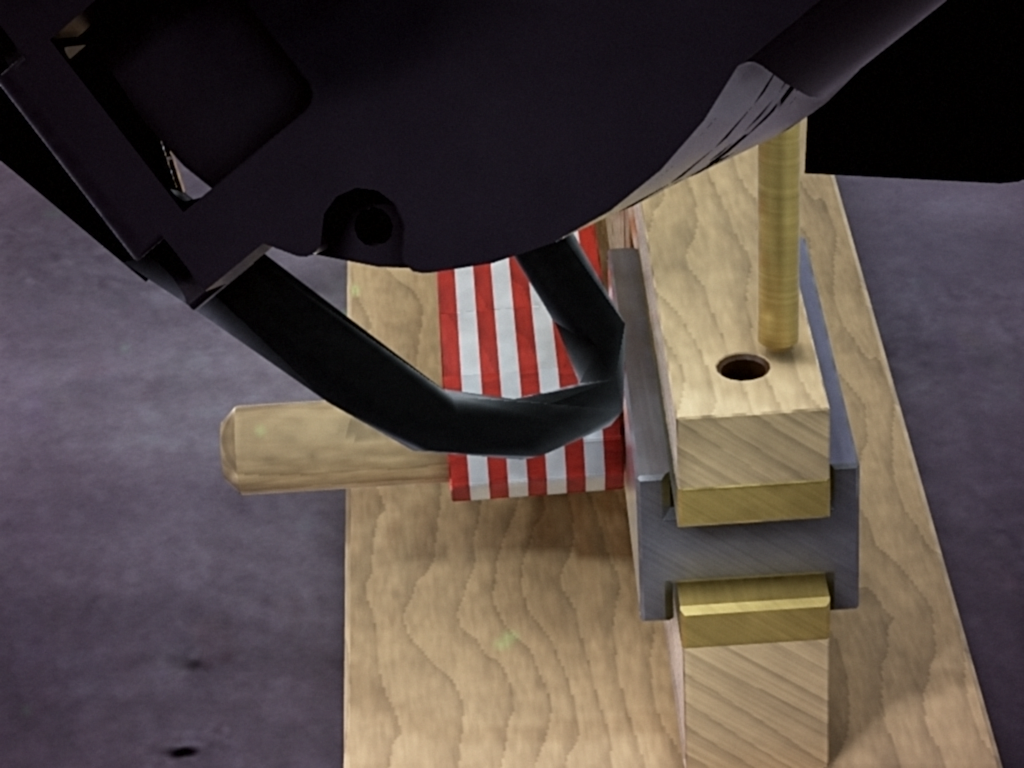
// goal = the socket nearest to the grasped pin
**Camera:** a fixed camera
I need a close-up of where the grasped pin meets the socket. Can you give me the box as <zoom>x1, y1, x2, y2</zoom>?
<zoom>620, 150, 910, 440</zoom>
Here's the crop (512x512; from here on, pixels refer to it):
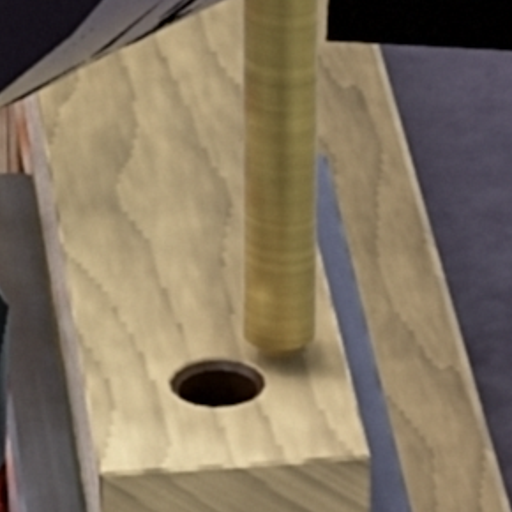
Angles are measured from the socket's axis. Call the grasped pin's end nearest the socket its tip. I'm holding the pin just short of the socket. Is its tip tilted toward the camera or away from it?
Toward the camera.
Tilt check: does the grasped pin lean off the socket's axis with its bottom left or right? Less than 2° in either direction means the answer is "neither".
neither
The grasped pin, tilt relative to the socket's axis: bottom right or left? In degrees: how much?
Left, 1°
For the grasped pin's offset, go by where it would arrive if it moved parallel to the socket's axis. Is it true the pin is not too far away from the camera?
No
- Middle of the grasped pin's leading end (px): (278, 348)
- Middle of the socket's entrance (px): (217, 381)
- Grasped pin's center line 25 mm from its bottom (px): (280, 71)
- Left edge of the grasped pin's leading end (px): (242, 348)
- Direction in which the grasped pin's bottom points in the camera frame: [0.03, 0.88, 0.47]
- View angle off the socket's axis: 59°
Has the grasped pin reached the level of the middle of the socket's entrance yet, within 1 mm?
Yes
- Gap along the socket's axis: 0.001 m
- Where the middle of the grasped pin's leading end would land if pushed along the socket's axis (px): (278, 356)
